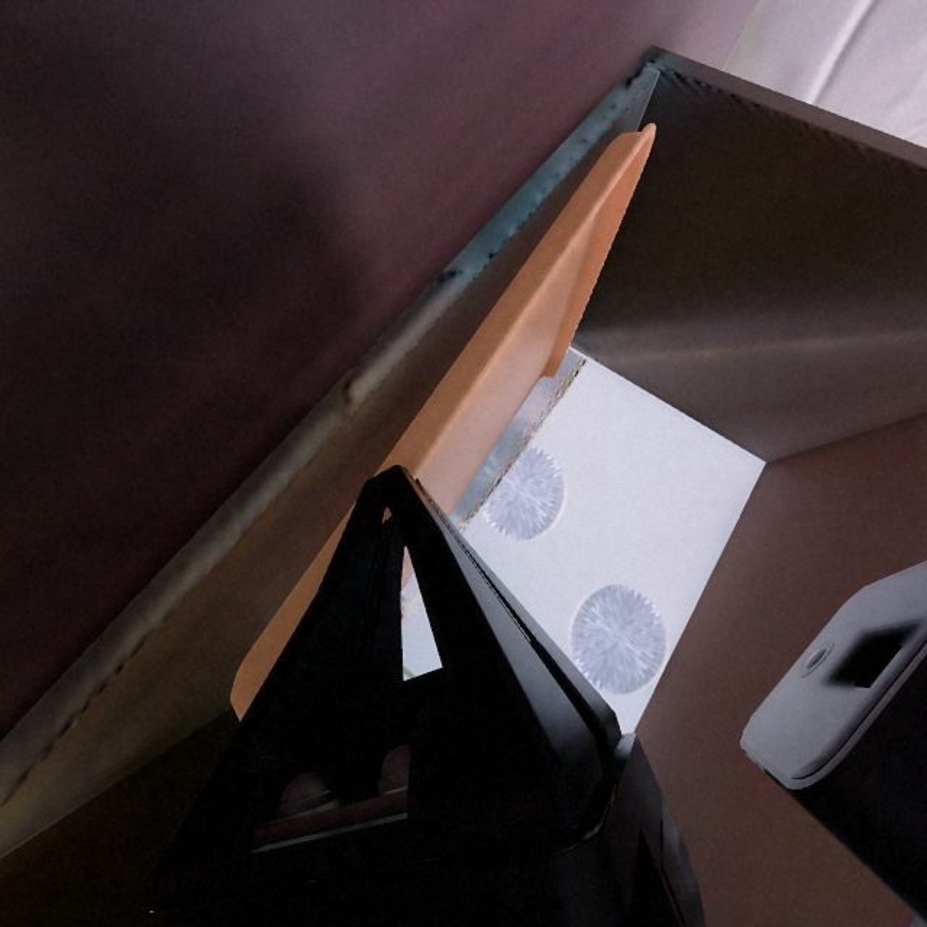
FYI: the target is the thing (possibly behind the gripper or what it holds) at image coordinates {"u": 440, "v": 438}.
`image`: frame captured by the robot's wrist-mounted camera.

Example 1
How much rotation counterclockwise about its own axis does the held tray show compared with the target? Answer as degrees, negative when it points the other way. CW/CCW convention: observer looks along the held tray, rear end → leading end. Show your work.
Across its leading end, its midline runs from [345, 631] to [569, 290]
Matched to the target, that would run from [342, 633] to [568, 294]
So it's rolled about 2° counterclockwise
Answer: +2
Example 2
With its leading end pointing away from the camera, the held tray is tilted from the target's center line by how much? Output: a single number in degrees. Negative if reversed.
+1
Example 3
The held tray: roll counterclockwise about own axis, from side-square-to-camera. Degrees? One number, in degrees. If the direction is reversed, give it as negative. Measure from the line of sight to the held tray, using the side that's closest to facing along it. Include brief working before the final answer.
Across its leading end, its midline runs from [345, 631] to [569, 290]
Square to the camera, that would run from [373, 610] to [581, 247]
So it's rolled about 16° clockwise
Answer: -16
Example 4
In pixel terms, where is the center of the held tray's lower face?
[472, 438]
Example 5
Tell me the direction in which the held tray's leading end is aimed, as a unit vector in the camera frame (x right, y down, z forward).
[-0.84, -0.50, 0.19]
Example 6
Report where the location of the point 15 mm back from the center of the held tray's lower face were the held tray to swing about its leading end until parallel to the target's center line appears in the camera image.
[490, 451]
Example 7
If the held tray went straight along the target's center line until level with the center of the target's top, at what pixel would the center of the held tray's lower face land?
[454, 426]
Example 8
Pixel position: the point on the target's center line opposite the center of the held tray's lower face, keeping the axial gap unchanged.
[458, 451]
